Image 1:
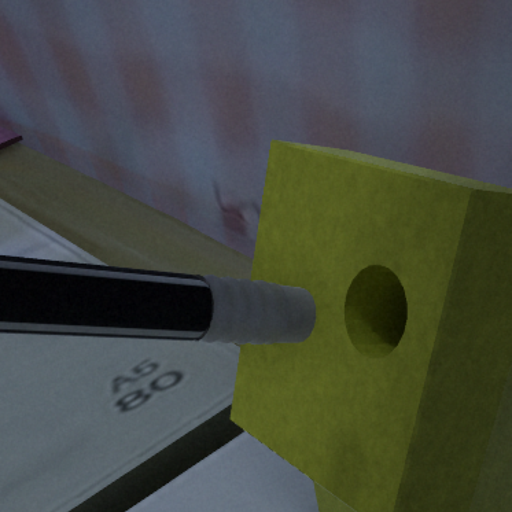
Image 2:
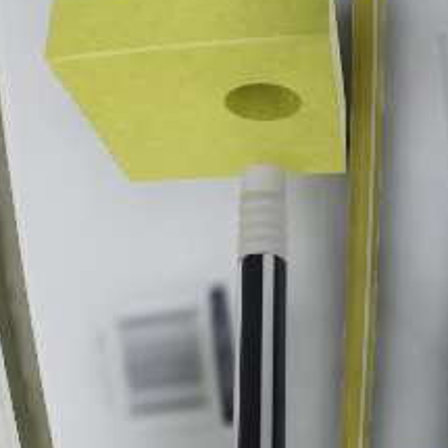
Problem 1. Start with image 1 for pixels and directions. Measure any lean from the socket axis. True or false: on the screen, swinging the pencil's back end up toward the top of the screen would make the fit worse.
True
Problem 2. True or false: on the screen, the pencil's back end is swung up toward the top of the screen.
True
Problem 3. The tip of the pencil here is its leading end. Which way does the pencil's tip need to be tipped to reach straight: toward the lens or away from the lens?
Toward the lens, by 2°.
